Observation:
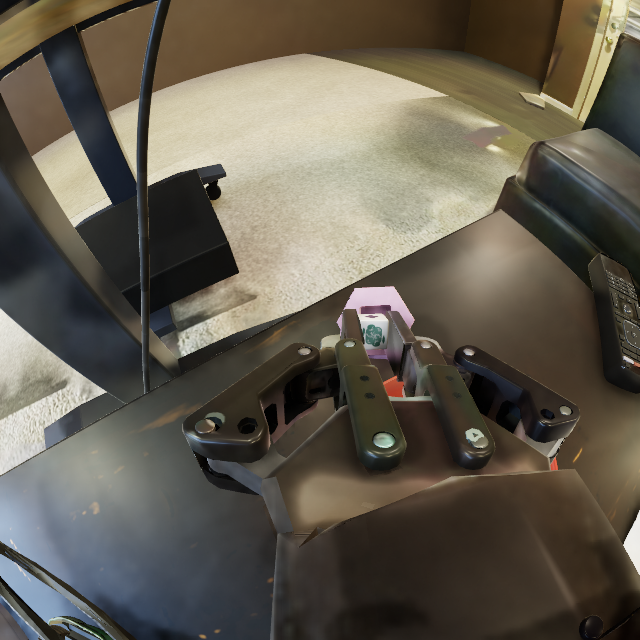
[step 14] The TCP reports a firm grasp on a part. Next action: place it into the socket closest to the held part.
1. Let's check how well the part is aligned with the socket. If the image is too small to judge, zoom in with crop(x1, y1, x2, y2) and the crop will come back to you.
crop(320, 290, 420, 390)
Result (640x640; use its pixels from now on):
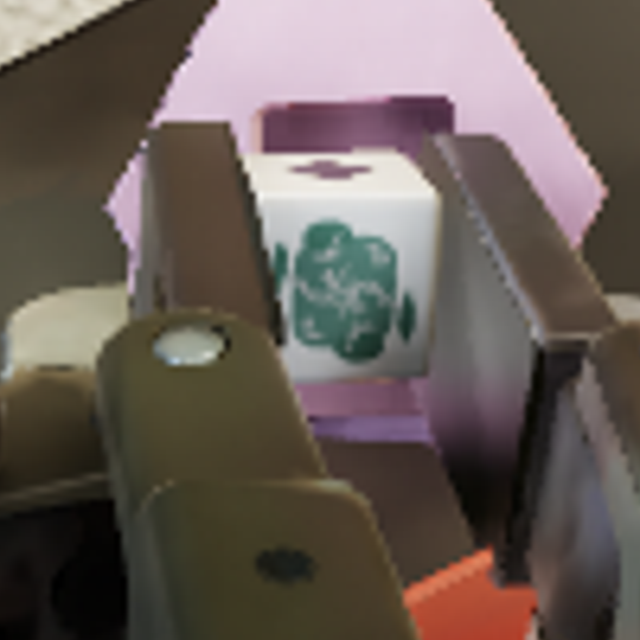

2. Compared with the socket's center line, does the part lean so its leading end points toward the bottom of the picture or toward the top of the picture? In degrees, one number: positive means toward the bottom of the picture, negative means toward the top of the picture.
-12

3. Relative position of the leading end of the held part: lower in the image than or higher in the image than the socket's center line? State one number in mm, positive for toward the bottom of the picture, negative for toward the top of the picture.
3.3

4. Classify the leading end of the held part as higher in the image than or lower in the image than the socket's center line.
lower

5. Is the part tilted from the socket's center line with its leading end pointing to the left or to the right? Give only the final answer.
left

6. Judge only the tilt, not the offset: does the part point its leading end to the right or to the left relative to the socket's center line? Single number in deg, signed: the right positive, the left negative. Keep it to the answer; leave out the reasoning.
-12

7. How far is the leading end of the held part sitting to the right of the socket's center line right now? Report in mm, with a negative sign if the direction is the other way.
-3.7

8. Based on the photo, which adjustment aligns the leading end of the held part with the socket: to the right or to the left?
right

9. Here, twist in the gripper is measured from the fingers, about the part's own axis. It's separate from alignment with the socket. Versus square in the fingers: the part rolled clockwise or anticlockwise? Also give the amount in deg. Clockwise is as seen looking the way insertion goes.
2° anticlockwise

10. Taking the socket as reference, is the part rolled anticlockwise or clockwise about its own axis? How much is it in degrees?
4° clockwise

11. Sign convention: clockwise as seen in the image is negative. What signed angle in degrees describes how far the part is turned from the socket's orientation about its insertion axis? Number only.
-4
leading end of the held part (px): (310, 240)
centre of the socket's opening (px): (355, 201)
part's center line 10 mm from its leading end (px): (328, 272)
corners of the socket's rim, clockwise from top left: (250, 101), (453, 93), (459, 302), (257, 307)
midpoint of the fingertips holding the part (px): (319, 232)
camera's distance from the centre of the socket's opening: 18.4 cm
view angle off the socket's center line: 3°
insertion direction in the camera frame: [0.21, -0.03, 0.98]
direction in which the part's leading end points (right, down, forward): [0.00, -0.24, 0.97]

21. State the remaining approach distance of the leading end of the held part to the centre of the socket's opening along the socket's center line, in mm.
Hard to tell from nearly end-on: roughly 0 to 11 mm. A look from the side would help.
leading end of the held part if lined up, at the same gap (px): (352, 203)
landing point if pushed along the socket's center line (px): (314, 237)
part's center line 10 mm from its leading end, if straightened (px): (302, 246)
